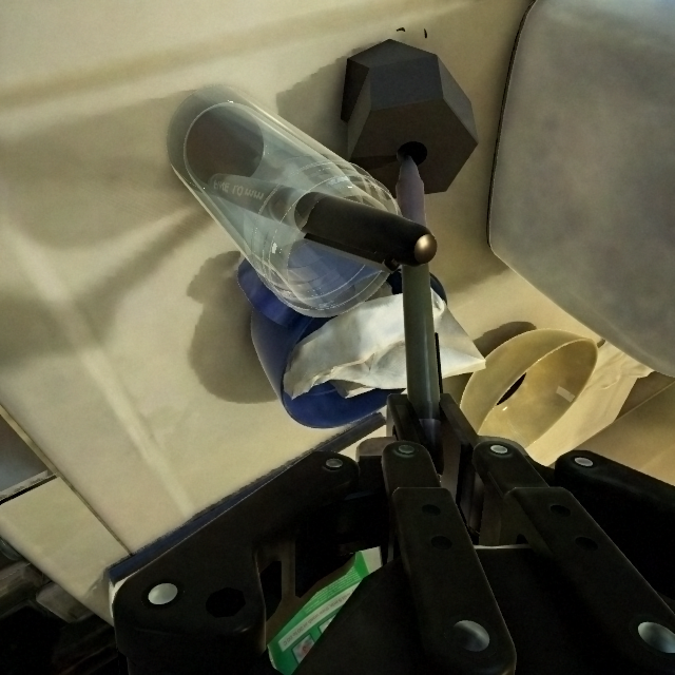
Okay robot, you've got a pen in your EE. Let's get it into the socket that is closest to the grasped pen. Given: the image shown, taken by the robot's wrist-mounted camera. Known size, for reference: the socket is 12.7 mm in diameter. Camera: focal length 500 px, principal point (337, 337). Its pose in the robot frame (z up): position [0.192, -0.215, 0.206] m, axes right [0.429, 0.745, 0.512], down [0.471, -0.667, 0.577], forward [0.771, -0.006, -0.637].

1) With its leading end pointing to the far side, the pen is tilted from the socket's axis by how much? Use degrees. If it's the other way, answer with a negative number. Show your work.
If it were straight, the pen would be seen about 40° from end-on
It's seen about 43° from end-on
Its tail end leans 43 - 40 = 3° to the far side, so its leading end points to the near side
Final answer: -3

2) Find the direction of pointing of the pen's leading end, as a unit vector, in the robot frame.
[-0.06, 0.60, -0.80]

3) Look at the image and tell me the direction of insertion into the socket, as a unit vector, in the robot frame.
[0.00, 0.58, -0.82]

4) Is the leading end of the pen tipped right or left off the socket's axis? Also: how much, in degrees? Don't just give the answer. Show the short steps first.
Leading end at (407, 157)
50 mm back along its center line: (414, 254)
If it were straight, that would be at (415, 249)
The difference has a component of 2.0 px left
At about 2.75 px/mm, that's 2.0 / 2.75 = 0.7 mm
Its tail end leans asin(0.7 / 50) = 1° that way, so its leading end points right
Final answer: 1 deg right

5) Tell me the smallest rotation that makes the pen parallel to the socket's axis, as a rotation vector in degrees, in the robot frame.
[-2, -3, -2]
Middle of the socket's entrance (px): (411, 154)
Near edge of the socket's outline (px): (410, 141)
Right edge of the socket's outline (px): (427, 152)
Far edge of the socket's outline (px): (412, 166)
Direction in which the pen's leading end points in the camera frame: [0.02, -0.89, 0.46]
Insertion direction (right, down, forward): [0.01, -0.86, 0.52]
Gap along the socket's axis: 1.8 mm
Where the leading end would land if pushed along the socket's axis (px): (407, 154)
